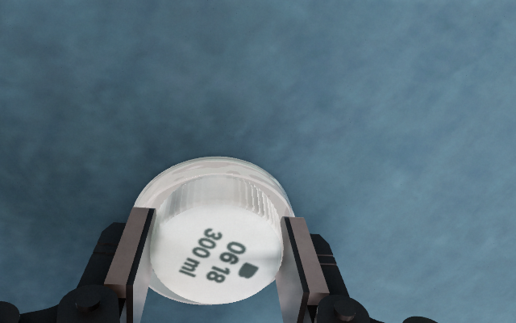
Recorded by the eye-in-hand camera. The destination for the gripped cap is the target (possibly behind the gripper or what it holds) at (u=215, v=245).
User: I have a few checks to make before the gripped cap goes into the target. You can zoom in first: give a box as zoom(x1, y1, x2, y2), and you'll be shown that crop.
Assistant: zoom(70, 3, 390, 323)
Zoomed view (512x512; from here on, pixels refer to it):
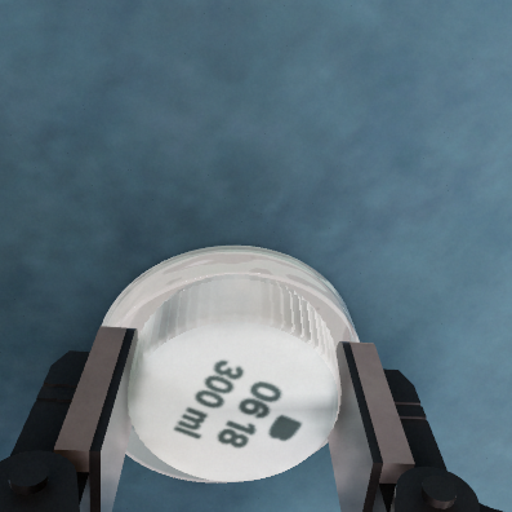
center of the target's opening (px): (232,387)
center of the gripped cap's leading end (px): (236,352)
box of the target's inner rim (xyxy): [95, 276, 358, 480]
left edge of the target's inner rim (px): (97,406)
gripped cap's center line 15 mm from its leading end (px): (235,401)
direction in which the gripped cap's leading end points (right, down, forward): [-0.07, -0.49, 0.87]
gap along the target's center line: 2.4 mm
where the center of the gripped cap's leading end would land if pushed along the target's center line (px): (235,345)
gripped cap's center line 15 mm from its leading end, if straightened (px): (242,402)
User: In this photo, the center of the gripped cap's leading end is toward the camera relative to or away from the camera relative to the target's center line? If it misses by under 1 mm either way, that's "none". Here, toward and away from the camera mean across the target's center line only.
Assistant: toward
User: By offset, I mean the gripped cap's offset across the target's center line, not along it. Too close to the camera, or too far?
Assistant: Too close.
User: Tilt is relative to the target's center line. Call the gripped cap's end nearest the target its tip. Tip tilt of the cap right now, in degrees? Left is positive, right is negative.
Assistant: -5°
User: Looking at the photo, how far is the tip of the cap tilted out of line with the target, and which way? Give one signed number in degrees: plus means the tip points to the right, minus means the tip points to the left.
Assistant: 5°
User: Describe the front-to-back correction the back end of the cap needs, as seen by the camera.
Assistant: Leaning away from the camera
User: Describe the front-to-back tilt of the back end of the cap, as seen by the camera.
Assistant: Leaning toward the camera
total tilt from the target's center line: 5°
